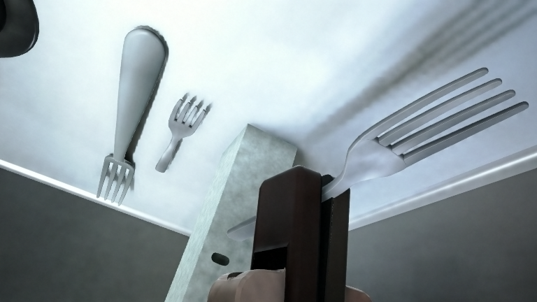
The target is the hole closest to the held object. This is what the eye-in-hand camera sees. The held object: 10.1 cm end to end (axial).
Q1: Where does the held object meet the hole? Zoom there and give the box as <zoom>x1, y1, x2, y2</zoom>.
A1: <zoom>160, 190, 260, 290</zoom>
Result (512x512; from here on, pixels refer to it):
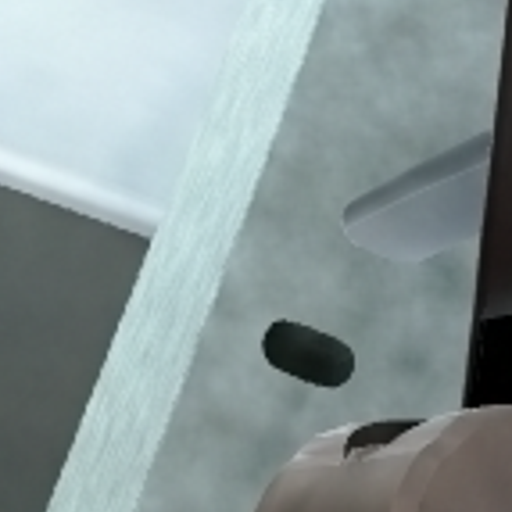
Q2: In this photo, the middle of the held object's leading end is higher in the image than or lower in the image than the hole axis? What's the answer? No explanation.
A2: higher
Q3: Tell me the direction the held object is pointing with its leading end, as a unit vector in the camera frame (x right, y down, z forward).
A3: [-0.53, 0.40, 0.74]
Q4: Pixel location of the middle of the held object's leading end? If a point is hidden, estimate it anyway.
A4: (372,238)
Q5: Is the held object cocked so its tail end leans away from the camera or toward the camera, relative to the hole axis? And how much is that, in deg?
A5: 9 degrees away
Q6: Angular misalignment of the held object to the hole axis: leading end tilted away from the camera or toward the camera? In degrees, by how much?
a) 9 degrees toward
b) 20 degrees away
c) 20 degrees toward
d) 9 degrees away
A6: a
